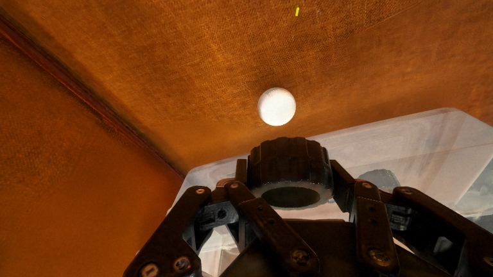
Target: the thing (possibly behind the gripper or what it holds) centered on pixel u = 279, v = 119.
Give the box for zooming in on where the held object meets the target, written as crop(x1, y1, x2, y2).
crop(200, 100, 360, 260)
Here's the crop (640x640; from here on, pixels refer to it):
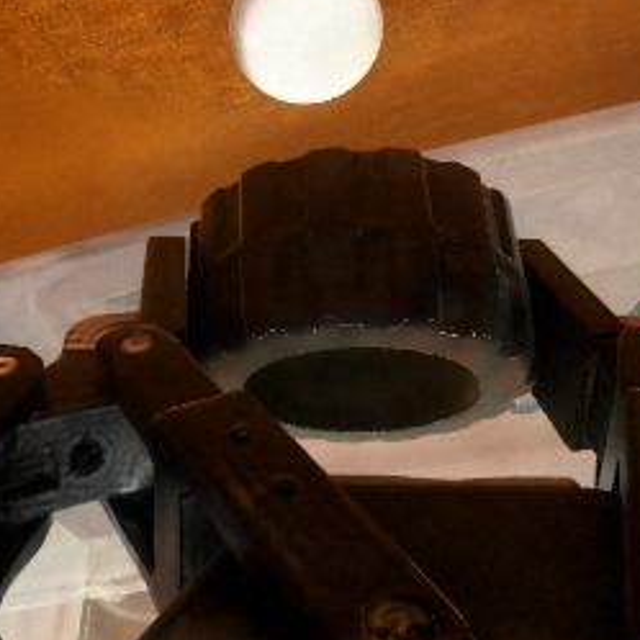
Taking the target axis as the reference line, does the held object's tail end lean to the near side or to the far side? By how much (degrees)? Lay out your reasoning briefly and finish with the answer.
If it were straight, the held object would be seen about 54° from end-on
It's seen about 59° from end-on
Its tail end leans 59 - 54 = 5° to the far side, so its leading end points to the near side
So: far side, 5 deg
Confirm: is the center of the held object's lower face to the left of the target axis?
yes
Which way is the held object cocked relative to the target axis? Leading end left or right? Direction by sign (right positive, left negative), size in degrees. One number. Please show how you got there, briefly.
Leading end at (346,236)
30 mm back along its center line: (358,385)
If it were straight, that would be at (381,375)
The difference has a component of 25.8 px left
At about 5.89 px/mm, that's 25.8 / 5.89 = 4.4 mm
Its tail end leans asin(4.4 / 30) = 8° that way, so its leading end points right
So: 8
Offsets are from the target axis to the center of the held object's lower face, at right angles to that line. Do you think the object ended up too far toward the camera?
No
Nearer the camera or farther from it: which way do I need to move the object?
Nearer the camera.
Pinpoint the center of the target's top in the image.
(317,76)
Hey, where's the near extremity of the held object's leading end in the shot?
(318,144)
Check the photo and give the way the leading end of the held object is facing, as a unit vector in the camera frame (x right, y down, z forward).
[0.05, -0.81, 0.59]
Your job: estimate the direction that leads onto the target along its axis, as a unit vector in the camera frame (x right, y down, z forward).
[-0.07, -0.72, 0.69]
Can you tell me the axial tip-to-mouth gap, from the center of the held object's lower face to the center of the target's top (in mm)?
42.6 mm
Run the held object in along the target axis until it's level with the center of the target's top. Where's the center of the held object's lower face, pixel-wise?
(309,89)
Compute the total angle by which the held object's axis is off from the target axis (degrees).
10 deg
